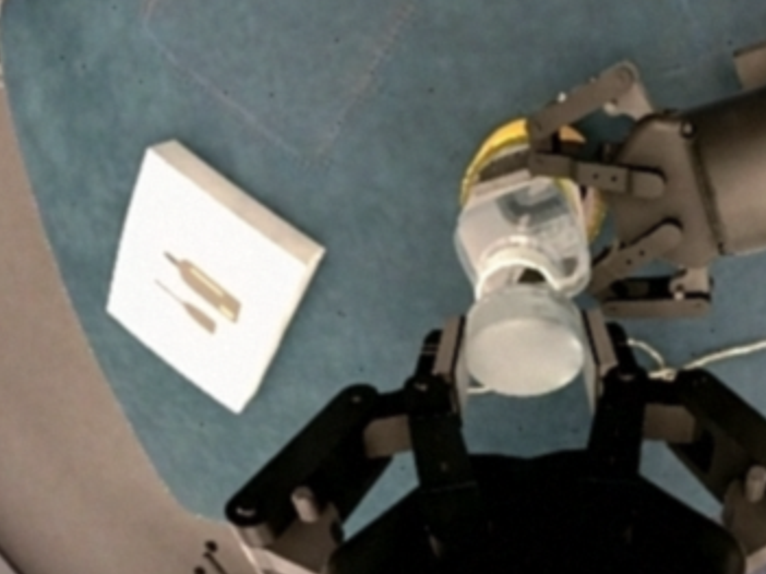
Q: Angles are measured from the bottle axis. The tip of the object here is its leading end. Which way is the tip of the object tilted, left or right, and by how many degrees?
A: Left, 6.5 degrees
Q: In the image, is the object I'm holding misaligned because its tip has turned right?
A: No
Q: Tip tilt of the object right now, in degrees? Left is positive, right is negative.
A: +6.5°
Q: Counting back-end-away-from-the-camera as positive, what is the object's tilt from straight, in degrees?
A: 13.6 degrees
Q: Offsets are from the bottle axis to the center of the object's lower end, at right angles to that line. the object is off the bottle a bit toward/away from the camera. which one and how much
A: toward, 6 mm
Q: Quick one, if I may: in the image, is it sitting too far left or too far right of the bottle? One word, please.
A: right
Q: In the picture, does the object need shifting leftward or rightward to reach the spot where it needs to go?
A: It needs shifting leftward.
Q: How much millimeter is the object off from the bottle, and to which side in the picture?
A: 4 mm to the right
